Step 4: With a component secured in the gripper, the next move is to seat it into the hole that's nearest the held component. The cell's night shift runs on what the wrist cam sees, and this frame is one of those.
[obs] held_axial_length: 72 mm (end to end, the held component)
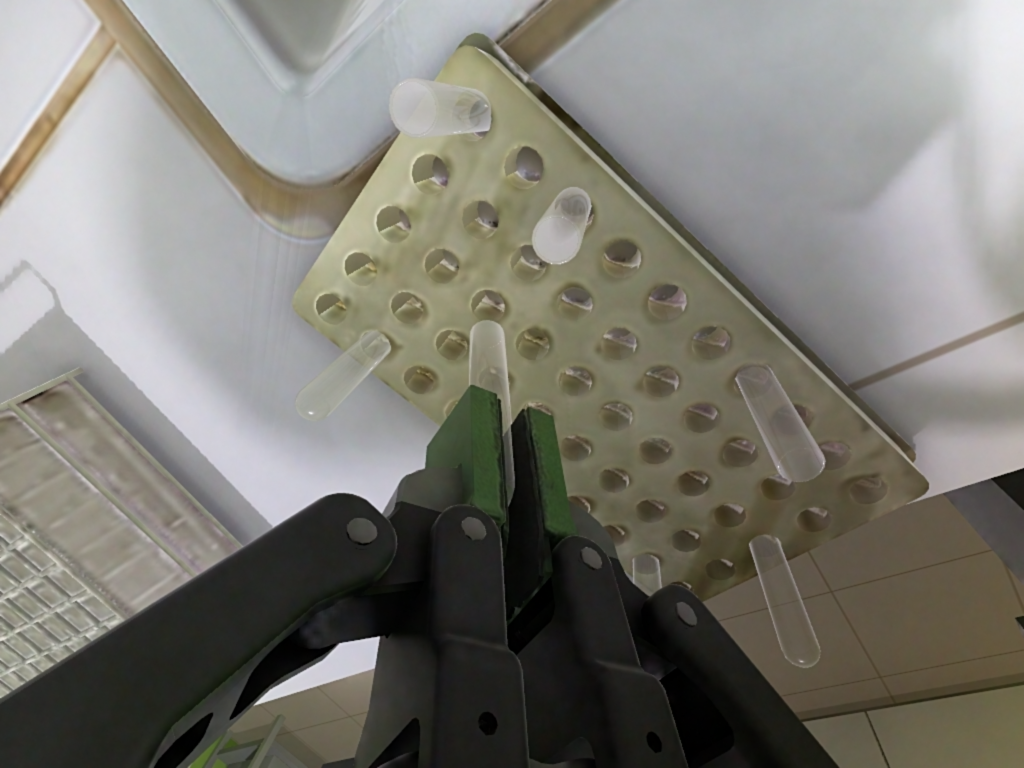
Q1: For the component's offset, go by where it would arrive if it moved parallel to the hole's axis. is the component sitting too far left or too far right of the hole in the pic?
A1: too far right
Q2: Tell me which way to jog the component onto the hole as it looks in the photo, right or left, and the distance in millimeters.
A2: Left, 3.2 millimeters
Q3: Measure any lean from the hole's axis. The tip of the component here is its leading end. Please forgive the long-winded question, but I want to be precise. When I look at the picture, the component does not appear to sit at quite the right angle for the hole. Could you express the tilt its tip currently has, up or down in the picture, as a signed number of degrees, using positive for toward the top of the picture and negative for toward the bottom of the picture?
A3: +10°
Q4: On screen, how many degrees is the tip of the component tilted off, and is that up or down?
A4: 10°, up
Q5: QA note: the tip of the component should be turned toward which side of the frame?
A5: Right
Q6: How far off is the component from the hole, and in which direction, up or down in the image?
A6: 4.1 mm down
